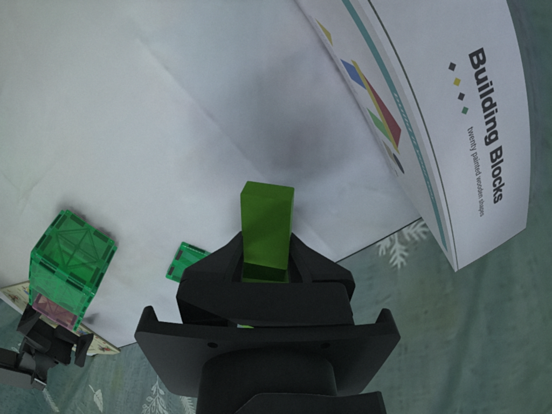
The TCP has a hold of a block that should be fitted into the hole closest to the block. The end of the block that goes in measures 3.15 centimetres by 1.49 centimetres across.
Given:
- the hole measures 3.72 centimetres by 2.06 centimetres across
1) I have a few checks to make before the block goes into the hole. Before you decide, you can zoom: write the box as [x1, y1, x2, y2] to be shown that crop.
[190, 160, 360, 330]
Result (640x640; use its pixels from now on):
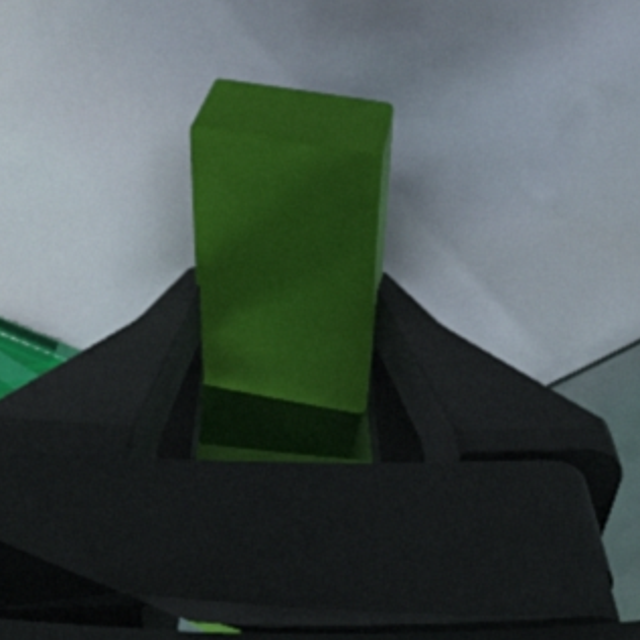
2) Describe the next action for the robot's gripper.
Tilt the block's rear end 6 degrees to the right, pivoting on its leading end. Roll it 11 degrees anticlockwise, as seen from its rear end. Shift the block 10.0 mm away from the viewer. Then slide it straight in.
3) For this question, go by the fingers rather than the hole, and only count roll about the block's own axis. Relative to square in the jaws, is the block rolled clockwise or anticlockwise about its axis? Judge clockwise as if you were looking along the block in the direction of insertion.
Clockwise
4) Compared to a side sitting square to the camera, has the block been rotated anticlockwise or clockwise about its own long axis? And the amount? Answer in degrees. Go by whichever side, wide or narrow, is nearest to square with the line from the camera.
Clockwise, 8 degrees
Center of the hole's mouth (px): (288, 415)
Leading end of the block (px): (289, 371)
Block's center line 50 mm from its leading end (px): (305, 157)
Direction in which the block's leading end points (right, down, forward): [-0.07, 0.79, 0.61]
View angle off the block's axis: 42 degrees
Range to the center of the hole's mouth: 22.0 cm
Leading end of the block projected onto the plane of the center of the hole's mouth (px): (270, 448)
